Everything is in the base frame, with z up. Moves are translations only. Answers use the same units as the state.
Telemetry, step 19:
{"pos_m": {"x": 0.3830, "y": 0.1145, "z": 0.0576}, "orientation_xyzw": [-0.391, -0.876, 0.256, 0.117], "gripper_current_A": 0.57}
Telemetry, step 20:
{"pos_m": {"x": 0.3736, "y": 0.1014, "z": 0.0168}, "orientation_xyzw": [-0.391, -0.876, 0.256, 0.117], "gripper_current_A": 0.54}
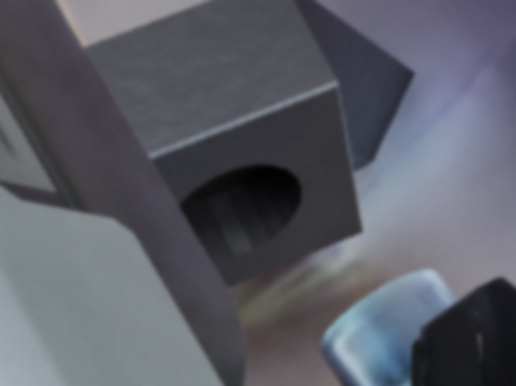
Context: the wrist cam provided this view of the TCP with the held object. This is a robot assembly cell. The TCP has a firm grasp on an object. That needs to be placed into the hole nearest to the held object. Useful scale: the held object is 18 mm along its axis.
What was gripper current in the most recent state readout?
0.54 A
